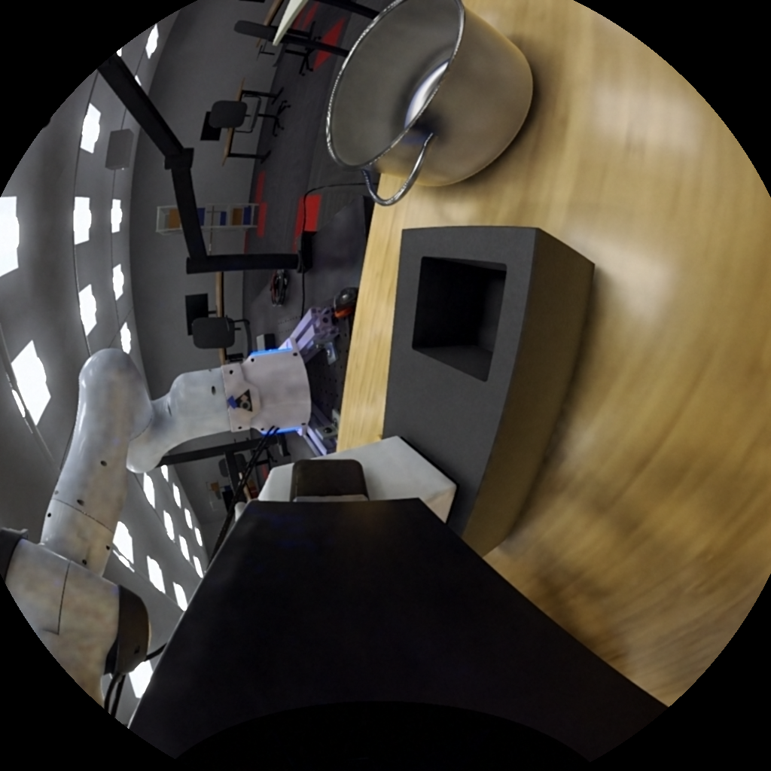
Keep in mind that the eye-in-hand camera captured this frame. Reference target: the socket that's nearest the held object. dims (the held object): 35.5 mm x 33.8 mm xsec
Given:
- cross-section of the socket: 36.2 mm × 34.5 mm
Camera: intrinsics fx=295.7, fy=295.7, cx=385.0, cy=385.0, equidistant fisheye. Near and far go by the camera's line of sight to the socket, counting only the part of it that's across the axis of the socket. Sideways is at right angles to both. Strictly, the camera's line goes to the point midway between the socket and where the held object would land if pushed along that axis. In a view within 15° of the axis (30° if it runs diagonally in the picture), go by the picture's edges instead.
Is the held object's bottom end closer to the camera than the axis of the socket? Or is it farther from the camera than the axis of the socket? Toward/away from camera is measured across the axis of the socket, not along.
closer
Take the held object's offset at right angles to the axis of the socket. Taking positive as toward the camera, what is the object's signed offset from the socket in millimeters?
+5 mm
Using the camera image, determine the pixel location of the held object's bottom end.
(417, 491)
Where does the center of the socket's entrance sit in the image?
(421, 490)
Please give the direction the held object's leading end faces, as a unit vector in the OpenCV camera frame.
[0.84, -0.14, 0.53]
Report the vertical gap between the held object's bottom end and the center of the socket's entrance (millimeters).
5 mm
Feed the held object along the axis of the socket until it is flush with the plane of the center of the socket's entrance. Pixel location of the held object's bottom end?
(426, 487)
